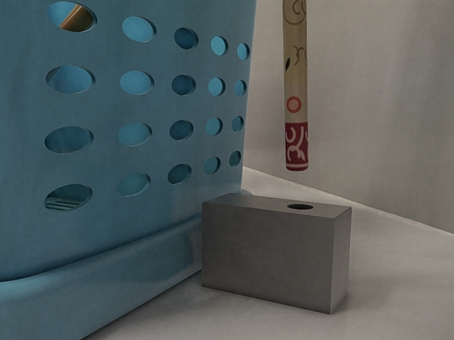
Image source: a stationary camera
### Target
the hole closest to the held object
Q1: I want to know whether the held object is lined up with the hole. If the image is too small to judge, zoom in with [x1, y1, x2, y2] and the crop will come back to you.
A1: [190, 80, 360, 250]
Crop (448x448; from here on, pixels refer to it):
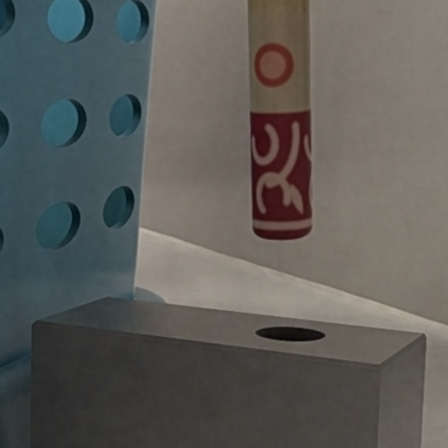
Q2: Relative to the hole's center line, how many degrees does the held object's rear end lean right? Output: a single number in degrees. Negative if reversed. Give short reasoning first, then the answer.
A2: Bottom at (282, 236)
20 mm back along its center line: (279, 72)
If it were straight, that would be at (288, 72)
The difference has a component of 8.6 px left
At about 8.43 px/mm, that's 8.6 / 8.43 = 1.0 mm
Its rear end leans asin(1.0 / 20) = 3° that way, so its bottom points right
Answer: -3
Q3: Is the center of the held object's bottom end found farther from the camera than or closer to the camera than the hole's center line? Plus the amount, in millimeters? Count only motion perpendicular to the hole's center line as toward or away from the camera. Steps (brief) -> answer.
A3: Bottom at (282, 236), hole at (290, 333)
Gap along the axis ≈ 11.9 mm
Pushed straight in, it lands at (279, 331)
Its miss has a component of 1.8 px farther from the camera
Scale that way ≈ 1.7 px/mm
Offset = 1.8 / 1.7 = 1.1 mm
Answer: Farther, 1.1 mm
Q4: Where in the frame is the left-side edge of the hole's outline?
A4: (255, 332)
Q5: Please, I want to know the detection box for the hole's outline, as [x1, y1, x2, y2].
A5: [255, 326, 325, 341]
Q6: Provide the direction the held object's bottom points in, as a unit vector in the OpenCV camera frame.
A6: [0.04, 0.98, 0.18]
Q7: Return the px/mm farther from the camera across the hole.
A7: 1.7
